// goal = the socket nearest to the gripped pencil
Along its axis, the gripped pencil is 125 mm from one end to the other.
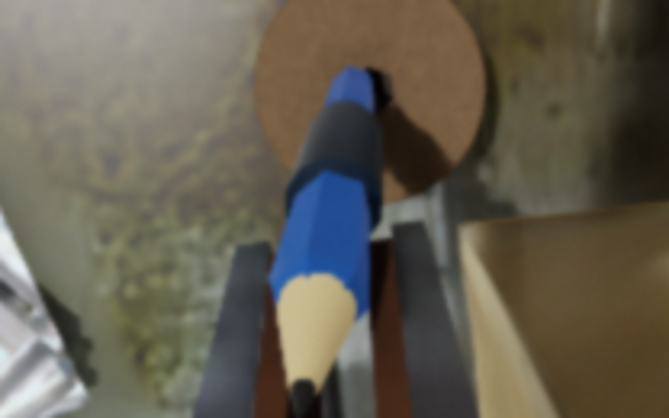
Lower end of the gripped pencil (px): (353, 87)
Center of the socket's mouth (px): (372, 91)
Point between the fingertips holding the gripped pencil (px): (342, 295)
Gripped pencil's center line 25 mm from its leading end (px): (349, 111)
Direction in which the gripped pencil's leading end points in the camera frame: [-0.03, -0.41, 0.91]
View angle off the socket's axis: 5°
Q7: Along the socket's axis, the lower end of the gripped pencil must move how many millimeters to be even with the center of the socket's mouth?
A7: Can't tell exactly when looking along the axis: probably 0 to 13 mm. A side view would help.
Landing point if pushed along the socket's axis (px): (352, 86)
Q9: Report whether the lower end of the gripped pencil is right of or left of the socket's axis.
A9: Left
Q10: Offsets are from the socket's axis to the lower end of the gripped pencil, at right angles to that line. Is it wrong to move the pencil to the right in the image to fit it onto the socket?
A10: No
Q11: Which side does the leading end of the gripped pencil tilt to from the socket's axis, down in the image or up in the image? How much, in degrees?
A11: 7° up
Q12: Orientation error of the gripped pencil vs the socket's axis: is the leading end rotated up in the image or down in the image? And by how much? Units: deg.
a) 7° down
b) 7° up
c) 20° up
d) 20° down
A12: b
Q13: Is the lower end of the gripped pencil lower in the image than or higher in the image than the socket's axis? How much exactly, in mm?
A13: 0.9 mm higher
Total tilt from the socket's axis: 8°
